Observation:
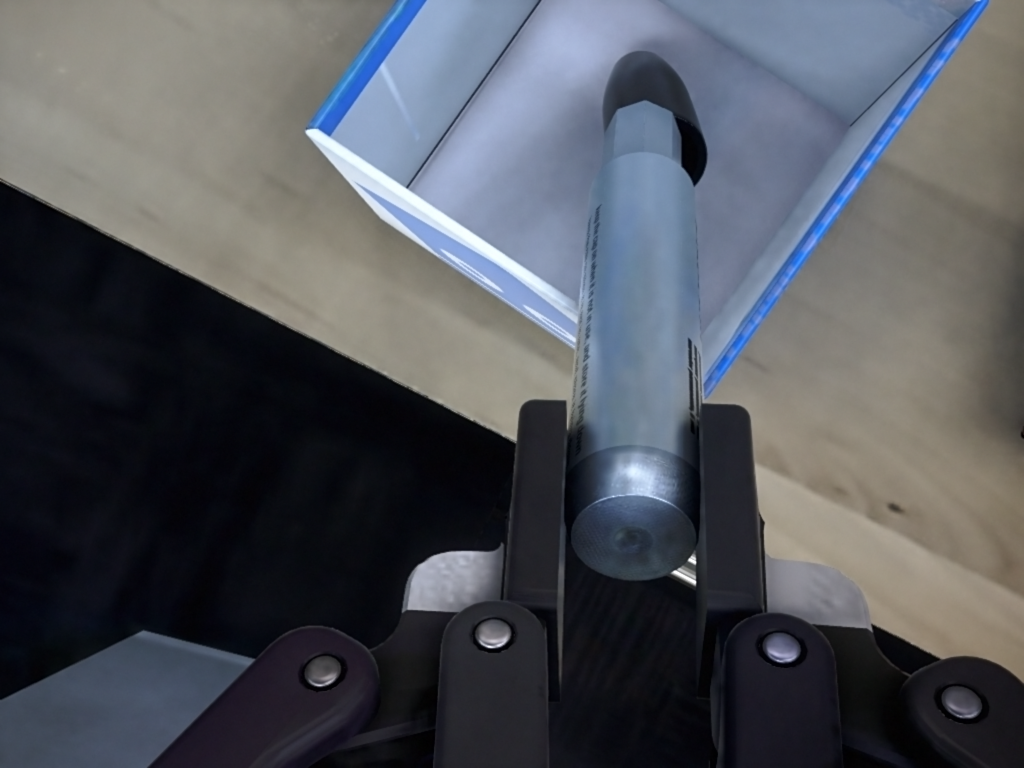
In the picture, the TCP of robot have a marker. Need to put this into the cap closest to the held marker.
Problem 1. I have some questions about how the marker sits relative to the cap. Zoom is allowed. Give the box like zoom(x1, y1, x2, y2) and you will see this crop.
zoom(500, 0, 830, 330)
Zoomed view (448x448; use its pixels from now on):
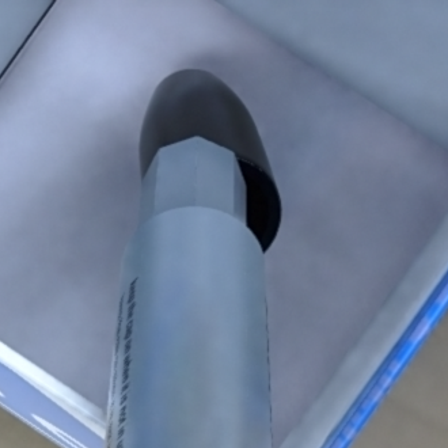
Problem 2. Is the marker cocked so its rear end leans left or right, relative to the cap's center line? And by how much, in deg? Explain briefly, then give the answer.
Leading end at [193, 183]
50 mm back along its center line: [187, 359]
If it were straight, that would be at [224, 339]
The difference has a component of 40.5 px left
At about 7.53 px/mm, that's 40.5 / 7.53 = 5.4 mm
Its rear end leans asin(5.4 / 50) = 6° that way, so its leading end points right
So: 6° left
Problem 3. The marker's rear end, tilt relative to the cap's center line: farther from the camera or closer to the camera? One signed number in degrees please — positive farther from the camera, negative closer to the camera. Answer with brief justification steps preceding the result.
Leading end at [193, 183]
50 mm back along its center line: [187, 359]
If it were straight, that would be at [224, 339]
The difference has a component of 12.4 px farther from the camera
At about 6.45 px/mm, that's 12.4 / 6.45 = 1.9 mm
Its rear end leans asin(1.9 / 50) = 2° that way, so its leading end points closer to the camera
So: 2
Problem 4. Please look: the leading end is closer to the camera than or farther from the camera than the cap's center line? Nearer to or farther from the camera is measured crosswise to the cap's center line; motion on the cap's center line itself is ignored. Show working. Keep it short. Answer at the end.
Leading end at [193, 183], cap at [214, 218]
Gap along the axis ≈ 3.9 mm
Pushed straight in, it lands at [191, 173]
Its miss has a component of 48.6 px closer to the camera
Scale that way ≈ 5.66 px/mm
Offset = 48.6 / 5.66 = 8.6 mm
So: closer
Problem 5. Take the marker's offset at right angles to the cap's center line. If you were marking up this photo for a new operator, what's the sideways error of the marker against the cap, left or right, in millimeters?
Left, 2.1 mm
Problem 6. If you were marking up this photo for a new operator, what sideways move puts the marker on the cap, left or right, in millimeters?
Right, 2.1 mm
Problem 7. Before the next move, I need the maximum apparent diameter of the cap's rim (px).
111
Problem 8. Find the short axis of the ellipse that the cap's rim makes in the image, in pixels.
98
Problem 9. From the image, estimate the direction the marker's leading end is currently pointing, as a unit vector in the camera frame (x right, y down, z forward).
[0.10, -0.64, 0.76]
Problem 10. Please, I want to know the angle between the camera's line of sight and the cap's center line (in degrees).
26
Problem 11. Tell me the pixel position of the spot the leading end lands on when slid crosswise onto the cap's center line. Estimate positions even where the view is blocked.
[216, 228]
